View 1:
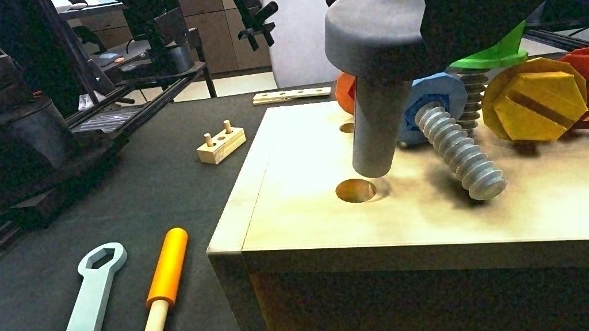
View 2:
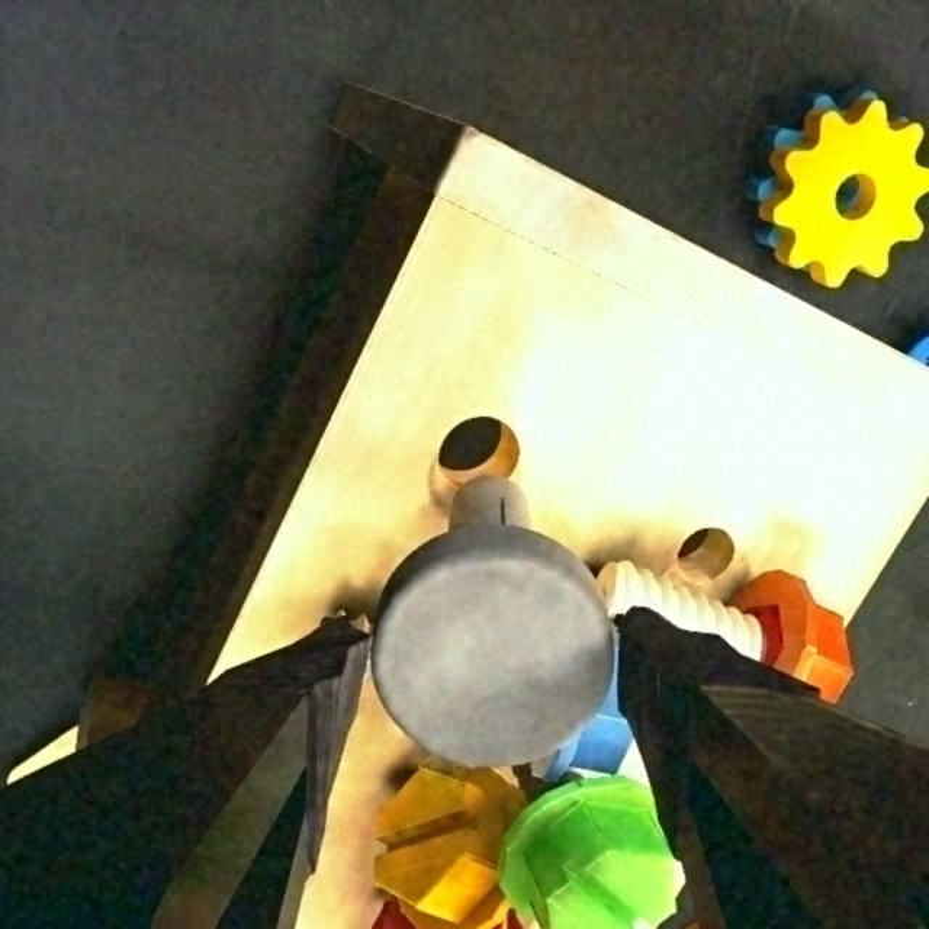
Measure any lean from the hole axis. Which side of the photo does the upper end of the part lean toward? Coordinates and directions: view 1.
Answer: The right.
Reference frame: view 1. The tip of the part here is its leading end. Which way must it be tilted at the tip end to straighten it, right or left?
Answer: right
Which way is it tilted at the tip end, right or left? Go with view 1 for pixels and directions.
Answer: left
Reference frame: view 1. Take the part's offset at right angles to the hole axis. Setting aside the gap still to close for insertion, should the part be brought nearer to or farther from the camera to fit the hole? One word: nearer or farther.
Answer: nearer
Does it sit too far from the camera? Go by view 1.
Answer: Yes.
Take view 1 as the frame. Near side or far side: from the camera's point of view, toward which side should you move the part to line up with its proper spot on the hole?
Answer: Near side
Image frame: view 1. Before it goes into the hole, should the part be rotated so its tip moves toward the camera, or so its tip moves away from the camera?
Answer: It should be rotated so its tip moves toward the camera.
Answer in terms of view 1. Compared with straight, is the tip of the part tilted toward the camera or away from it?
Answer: The tip is tilted 15° away from the camera.
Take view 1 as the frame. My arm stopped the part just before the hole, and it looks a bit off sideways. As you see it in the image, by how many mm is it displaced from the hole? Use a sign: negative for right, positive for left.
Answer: -6.0 mm
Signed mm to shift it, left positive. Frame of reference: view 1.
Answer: 6.0 mm
